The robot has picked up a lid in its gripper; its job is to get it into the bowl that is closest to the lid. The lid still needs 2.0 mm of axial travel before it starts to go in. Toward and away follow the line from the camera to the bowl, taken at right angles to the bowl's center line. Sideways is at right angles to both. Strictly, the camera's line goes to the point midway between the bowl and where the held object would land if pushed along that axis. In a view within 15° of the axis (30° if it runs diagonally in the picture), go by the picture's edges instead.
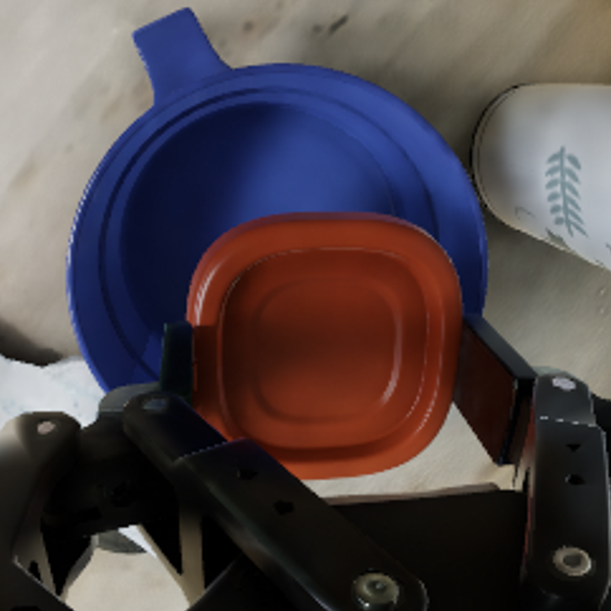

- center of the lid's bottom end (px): [324, 347]
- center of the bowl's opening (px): [285, 286]
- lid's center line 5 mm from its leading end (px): [328, 354]
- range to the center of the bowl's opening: 16.4 cm
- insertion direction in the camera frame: [-0.03, -0.34, 0.94]
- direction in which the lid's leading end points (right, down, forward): [-0.04, -0.33, 0.94]
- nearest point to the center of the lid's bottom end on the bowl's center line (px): [286, 288]

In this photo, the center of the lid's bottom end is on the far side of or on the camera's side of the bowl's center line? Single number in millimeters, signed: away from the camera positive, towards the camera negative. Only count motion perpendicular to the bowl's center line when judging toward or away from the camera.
17.9

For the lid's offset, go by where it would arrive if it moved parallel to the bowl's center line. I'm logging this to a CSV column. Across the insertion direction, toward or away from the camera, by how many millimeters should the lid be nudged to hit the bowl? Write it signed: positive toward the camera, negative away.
17.9

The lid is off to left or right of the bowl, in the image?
Right

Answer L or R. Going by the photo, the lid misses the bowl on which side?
R
